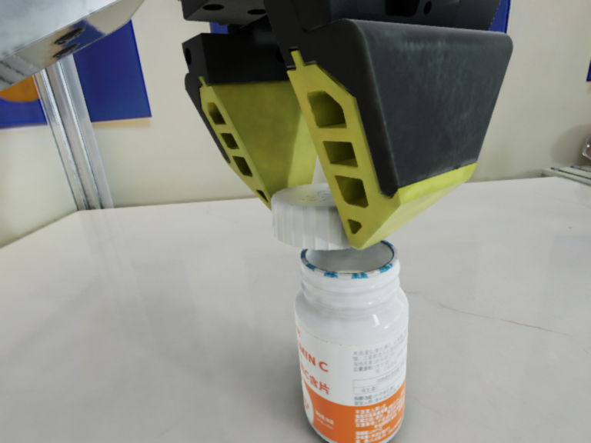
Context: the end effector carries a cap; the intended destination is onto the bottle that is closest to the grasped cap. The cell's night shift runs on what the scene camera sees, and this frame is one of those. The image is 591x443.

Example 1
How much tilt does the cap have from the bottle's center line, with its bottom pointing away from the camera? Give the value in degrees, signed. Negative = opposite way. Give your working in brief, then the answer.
If it were straight, the cap would be seen about 68° from end-on
It's seen about 71° from end-on
Its top leans 71 - 68 = 3° further from the camera, so its bottom points nearer to the camera
Answer: -3

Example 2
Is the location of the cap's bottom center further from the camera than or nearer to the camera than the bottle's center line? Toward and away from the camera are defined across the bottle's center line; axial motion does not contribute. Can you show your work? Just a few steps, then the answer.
Bottom at x=325, y=230, bottle at x=348, y=251
Gap along the axis ≈ 4.2 mm
Pushed straight on, it lands at x=325, y=239
Its miss has a component of 12.4 px further from the camera
Scale that way ≈ 1.08 px/mm
Offset = 12.4 / 1.08 = 11.5 mm
Answer: further

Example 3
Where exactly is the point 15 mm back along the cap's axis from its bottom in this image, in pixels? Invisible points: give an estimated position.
x=324, y=193

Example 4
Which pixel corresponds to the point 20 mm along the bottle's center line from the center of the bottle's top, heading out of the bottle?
x=346, y=199

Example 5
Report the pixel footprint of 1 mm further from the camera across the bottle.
1.2

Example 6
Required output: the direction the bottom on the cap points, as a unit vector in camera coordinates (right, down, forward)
[0.04, 0.95, 0.30]

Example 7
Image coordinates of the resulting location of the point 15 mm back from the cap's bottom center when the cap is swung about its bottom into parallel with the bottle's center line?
x=323, y=194

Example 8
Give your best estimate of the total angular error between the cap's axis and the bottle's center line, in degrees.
3°
